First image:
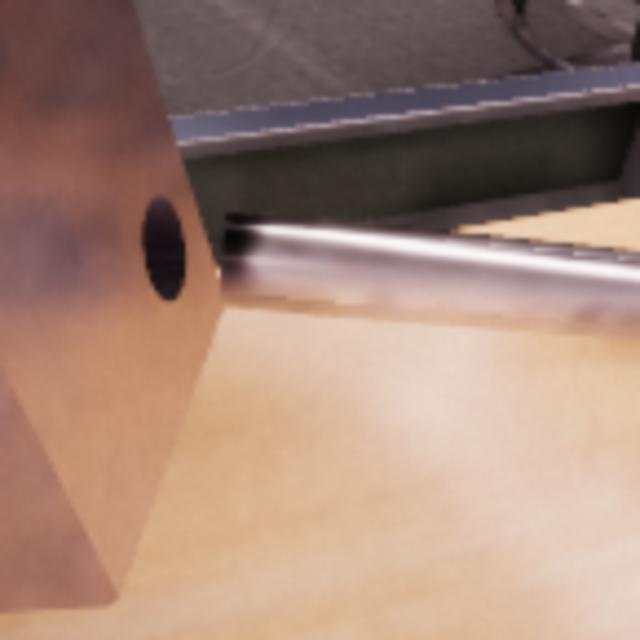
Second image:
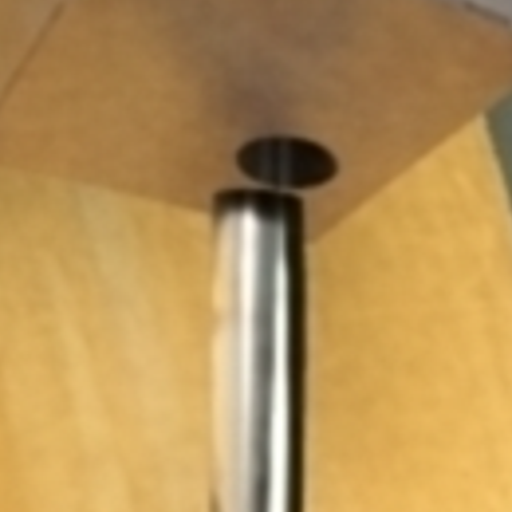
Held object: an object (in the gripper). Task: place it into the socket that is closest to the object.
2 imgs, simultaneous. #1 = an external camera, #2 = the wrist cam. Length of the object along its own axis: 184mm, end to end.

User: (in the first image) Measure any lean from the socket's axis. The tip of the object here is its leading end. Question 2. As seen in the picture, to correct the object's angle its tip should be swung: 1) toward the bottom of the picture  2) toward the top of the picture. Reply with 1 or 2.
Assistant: 1
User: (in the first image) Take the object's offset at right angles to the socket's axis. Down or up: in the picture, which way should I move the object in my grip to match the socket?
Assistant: up
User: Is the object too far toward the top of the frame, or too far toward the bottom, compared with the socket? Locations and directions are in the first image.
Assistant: Too far toward the bottom
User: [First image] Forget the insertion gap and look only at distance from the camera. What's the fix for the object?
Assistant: Move it away from the camera.
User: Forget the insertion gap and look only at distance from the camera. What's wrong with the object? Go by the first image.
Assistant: Too close to the camera.
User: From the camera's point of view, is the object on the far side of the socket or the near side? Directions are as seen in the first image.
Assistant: The near side
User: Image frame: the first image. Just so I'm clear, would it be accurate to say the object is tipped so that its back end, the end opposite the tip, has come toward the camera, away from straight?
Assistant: No
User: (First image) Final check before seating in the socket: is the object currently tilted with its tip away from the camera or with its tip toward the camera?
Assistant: It is tilted with its tip 16.1° toward the camera.
